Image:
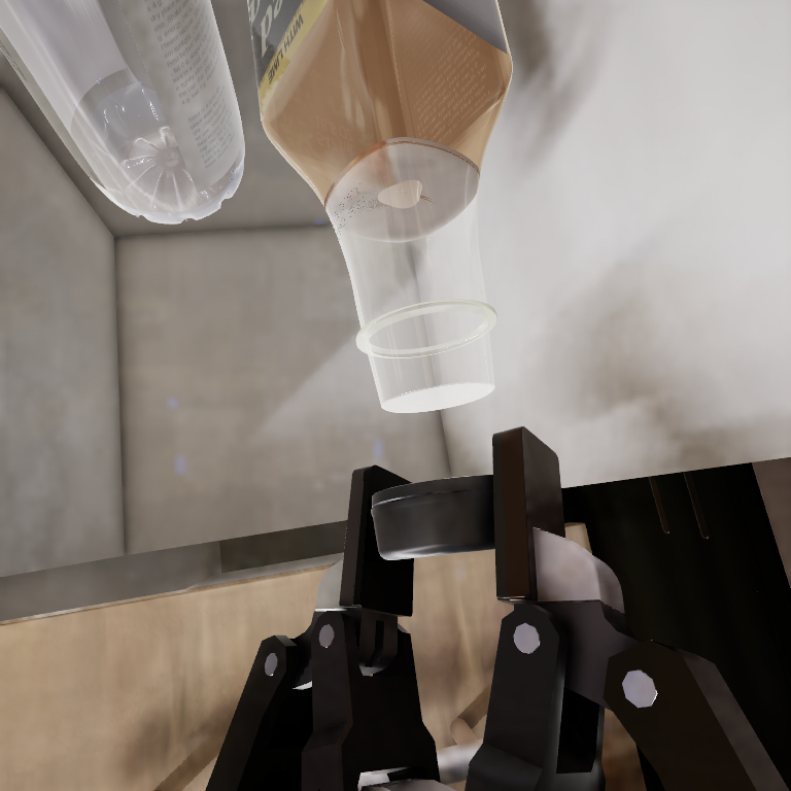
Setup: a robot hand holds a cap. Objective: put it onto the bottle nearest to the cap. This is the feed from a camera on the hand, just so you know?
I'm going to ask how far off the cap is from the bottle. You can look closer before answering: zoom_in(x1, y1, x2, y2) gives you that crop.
zoom_in(290, 310, 570, 590)
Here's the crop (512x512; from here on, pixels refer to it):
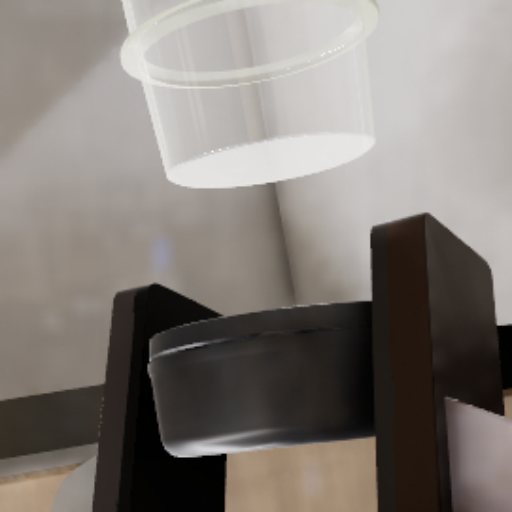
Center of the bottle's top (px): [271, 164]
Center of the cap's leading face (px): [287, 325]
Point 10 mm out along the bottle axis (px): [282, 231]
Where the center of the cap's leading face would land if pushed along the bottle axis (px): [259, 169]

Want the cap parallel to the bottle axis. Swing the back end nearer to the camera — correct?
No

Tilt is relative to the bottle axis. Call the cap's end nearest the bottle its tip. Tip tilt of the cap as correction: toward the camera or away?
As correction, the tip should be tilted 5° toward the camera.

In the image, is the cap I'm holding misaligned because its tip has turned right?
Yes

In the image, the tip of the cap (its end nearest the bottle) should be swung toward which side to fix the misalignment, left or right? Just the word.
left

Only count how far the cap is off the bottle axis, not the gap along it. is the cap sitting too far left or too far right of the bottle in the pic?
too far left

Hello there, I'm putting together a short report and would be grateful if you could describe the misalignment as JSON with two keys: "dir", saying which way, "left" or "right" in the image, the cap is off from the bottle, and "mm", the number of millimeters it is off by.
{"dir": "left", "mm": 1.7}
